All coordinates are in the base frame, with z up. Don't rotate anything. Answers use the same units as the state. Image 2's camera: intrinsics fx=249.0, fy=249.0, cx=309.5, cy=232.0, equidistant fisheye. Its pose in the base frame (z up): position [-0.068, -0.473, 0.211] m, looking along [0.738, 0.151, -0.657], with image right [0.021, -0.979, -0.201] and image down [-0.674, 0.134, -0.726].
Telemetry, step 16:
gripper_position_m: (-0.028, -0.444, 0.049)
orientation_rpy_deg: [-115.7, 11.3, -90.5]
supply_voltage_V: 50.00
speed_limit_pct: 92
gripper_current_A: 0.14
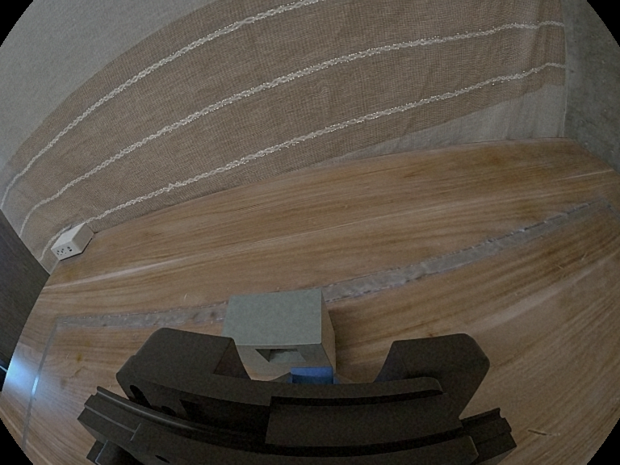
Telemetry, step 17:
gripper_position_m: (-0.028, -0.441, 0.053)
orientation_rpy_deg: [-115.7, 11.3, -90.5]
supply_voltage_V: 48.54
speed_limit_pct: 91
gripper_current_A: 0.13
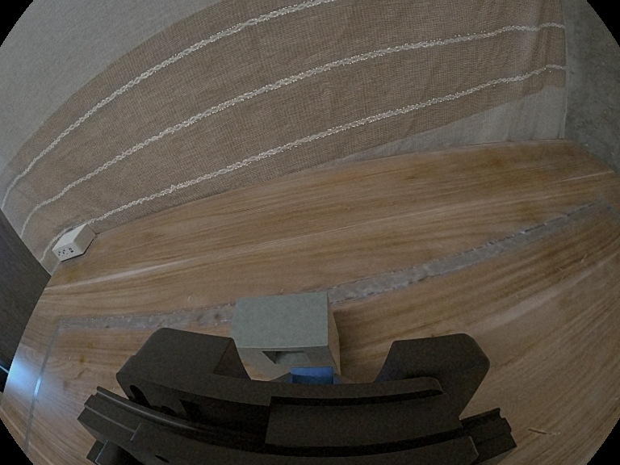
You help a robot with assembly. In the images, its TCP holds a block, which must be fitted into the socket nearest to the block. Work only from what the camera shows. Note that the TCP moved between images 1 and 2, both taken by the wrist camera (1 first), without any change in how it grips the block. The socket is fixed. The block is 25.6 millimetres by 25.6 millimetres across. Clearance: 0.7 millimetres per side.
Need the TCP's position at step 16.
(-0.028, -0.444, 0.049)
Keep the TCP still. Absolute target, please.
(-0.028, -0.441, 0.053)
